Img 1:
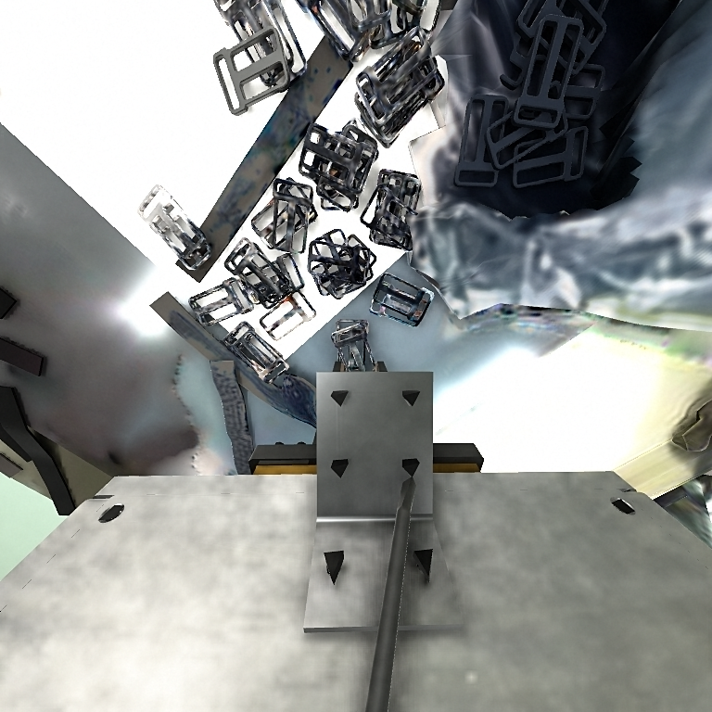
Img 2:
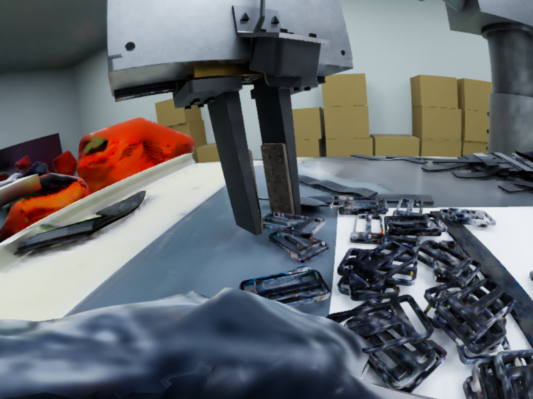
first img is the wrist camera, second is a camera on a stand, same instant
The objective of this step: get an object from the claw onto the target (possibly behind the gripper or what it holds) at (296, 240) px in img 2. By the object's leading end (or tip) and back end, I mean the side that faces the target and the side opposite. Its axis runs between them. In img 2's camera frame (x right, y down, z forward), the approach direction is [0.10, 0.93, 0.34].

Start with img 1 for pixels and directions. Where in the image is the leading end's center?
(356, 353)
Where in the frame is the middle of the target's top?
(351, 345)
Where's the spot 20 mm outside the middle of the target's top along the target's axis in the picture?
(352, 355)
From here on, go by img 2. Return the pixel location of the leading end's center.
(289, 224)
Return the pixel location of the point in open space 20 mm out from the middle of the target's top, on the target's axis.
(294, 208)
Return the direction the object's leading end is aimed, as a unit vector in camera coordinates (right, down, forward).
[0.12, 0.94, 0.32]
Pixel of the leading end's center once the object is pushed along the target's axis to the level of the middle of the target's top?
(290, 240)
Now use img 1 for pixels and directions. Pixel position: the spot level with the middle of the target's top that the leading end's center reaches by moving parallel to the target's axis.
(355, 348)
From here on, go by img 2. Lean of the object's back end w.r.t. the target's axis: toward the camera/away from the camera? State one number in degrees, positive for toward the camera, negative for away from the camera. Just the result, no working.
-1.3
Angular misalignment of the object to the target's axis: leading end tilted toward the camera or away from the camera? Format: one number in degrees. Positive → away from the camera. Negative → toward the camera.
-1.3
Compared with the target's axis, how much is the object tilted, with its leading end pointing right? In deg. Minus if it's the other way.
+0.8
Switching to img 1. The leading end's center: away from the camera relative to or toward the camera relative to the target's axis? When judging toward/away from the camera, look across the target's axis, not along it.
Away
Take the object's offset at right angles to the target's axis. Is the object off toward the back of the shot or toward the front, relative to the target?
Toward the back
